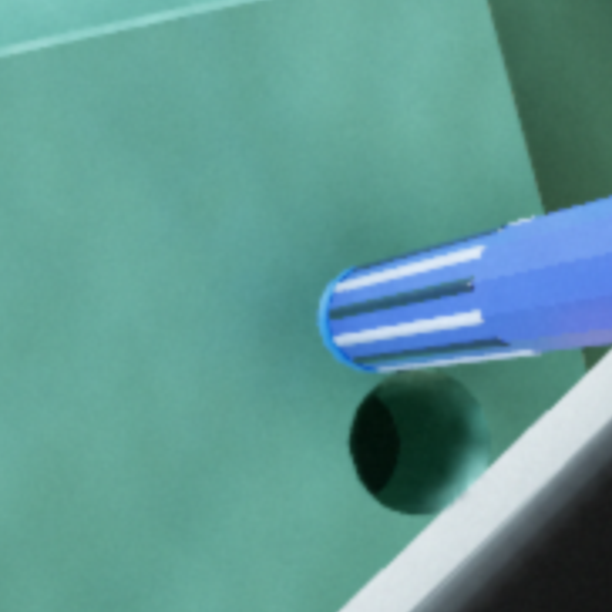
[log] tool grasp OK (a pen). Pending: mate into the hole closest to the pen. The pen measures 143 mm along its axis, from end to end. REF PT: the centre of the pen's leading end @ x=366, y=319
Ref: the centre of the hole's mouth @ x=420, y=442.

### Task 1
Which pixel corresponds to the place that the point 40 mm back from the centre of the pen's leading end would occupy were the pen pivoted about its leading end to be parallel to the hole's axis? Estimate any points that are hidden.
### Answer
x=590, y=275
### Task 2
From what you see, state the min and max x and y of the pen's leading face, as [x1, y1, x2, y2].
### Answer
[312, 265, 418, 373]
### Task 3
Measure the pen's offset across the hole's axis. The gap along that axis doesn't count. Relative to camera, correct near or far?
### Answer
Far
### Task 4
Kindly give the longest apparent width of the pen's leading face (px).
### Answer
108 px
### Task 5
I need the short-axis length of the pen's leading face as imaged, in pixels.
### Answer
104 px
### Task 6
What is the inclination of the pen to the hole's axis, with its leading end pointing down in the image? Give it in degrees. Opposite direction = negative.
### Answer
0
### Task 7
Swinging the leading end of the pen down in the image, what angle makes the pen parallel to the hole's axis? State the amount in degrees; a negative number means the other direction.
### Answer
0
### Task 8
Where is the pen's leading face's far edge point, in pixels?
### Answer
x=418, y=313
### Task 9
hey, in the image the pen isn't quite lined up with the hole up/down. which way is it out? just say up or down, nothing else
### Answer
up
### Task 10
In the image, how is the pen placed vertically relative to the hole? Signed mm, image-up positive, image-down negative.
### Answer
+8 mm
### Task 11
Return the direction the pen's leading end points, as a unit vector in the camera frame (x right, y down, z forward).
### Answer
[-0.36, 0.04, 0.93]
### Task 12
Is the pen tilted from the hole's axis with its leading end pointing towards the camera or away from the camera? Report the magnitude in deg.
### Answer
away, 3°
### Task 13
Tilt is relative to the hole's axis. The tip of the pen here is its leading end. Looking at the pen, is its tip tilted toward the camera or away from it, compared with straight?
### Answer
away
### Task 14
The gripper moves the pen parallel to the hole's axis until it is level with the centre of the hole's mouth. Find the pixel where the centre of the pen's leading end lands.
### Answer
x=355, y=321
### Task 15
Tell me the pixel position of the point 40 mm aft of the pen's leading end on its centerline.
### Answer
x=555, y=282
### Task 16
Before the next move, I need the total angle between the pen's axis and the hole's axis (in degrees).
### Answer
3°
